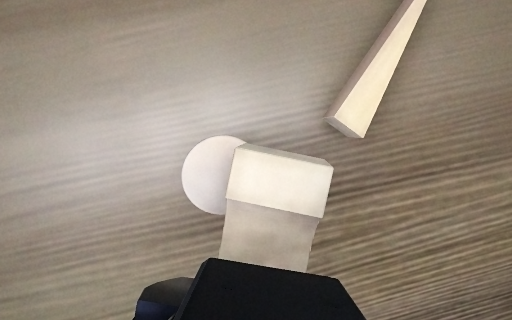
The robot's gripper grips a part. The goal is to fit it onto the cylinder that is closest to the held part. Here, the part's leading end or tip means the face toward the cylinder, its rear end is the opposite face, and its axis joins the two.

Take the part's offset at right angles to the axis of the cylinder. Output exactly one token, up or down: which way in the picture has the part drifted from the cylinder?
down
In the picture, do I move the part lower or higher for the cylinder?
Move it higher in the picture.
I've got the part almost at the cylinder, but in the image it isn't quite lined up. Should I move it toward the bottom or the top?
top
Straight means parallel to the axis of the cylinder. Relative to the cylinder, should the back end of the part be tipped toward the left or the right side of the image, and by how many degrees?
Toward the right side, 7.5 degrees
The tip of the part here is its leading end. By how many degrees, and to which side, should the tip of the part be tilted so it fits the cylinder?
7.5° to the left
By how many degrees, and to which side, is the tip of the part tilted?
7.5° to the right
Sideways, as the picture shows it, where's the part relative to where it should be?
Too far right
